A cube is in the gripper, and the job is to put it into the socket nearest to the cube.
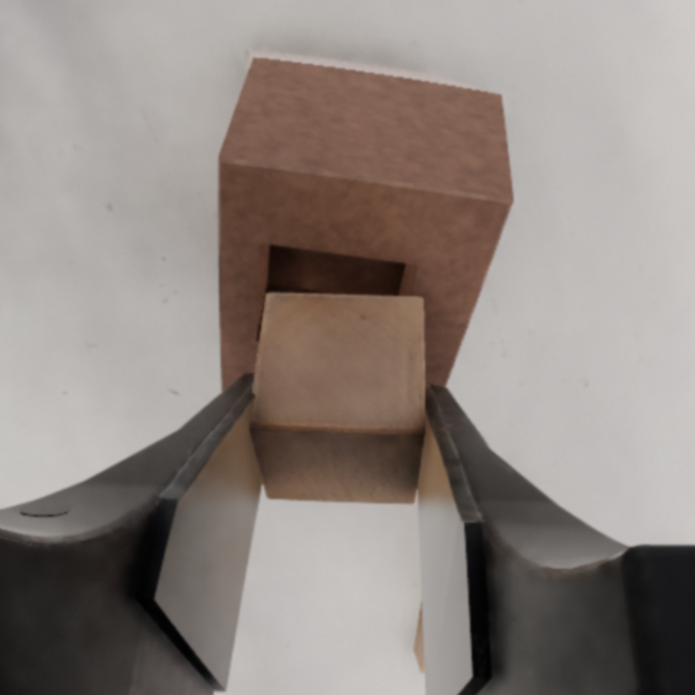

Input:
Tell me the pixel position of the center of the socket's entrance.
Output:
(331, 306)
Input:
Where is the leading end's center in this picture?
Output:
(345, 338)
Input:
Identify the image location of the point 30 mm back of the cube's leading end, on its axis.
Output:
(338, 469)
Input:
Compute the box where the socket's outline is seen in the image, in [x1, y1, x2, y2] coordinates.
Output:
[255, 243, 418, 360]
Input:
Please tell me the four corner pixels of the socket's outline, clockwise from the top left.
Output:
(259, 243), (418, 265), (393, 360), (255, 341)
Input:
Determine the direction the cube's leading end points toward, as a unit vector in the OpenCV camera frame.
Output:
[0.02, -0.80, 0.60]
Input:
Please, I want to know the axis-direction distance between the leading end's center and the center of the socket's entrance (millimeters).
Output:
8.8 mm
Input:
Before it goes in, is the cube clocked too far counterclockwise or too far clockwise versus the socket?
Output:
counterclockwise
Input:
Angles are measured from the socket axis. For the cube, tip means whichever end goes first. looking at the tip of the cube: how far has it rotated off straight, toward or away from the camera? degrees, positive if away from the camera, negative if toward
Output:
-3°
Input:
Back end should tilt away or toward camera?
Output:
toward
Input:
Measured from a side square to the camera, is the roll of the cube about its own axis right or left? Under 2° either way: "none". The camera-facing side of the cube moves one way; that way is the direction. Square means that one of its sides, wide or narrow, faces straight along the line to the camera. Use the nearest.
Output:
Left
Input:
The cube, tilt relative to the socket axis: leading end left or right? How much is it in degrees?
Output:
Left, 2°
